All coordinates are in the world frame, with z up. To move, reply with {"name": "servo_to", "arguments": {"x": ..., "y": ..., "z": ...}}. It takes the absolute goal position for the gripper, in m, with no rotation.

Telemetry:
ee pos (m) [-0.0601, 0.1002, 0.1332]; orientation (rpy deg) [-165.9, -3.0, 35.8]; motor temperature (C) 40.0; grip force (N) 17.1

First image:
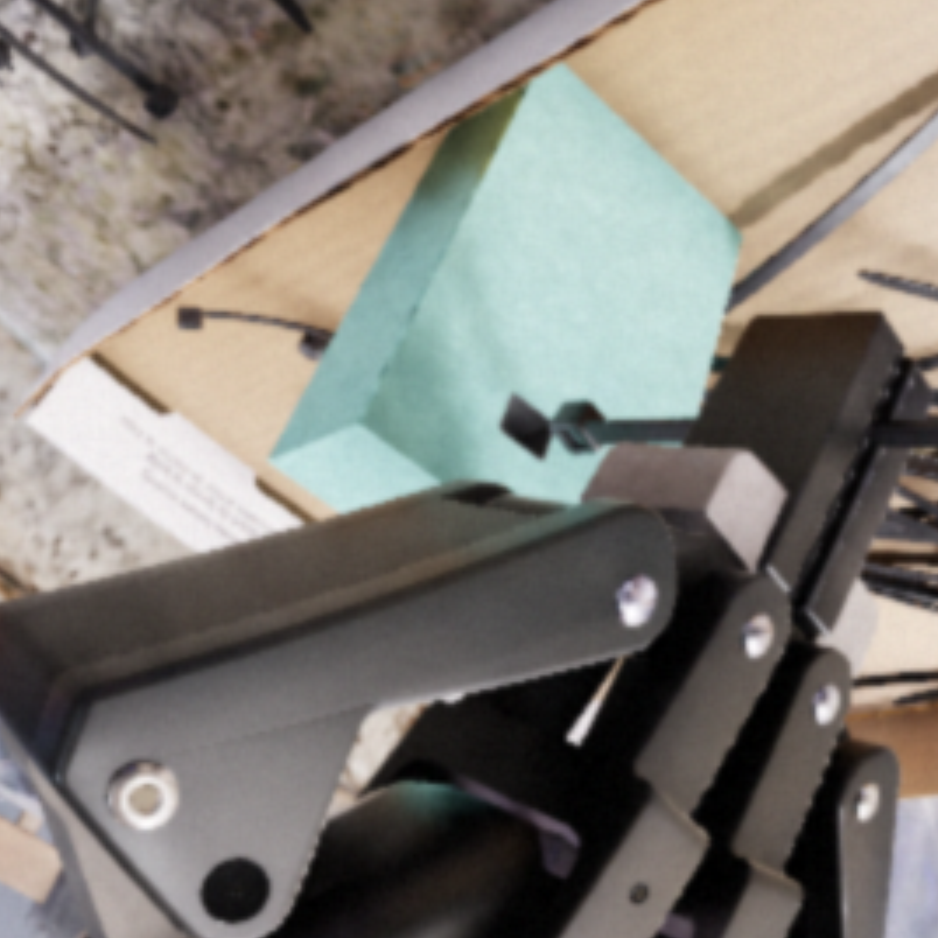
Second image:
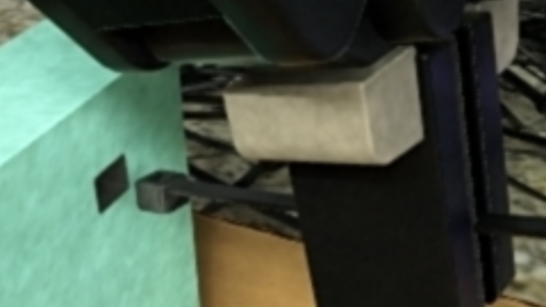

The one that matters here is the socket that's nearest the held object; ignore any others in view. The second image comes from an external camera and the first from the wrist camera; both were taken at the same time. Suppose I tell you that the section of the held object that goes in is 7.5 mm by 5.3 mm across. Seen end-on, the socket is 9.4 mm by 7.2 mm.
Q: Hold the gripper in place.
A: {"name": "servo_to", "arguments": {"x": -0.0601, "y": 0.1002, "z": 0.1332}}
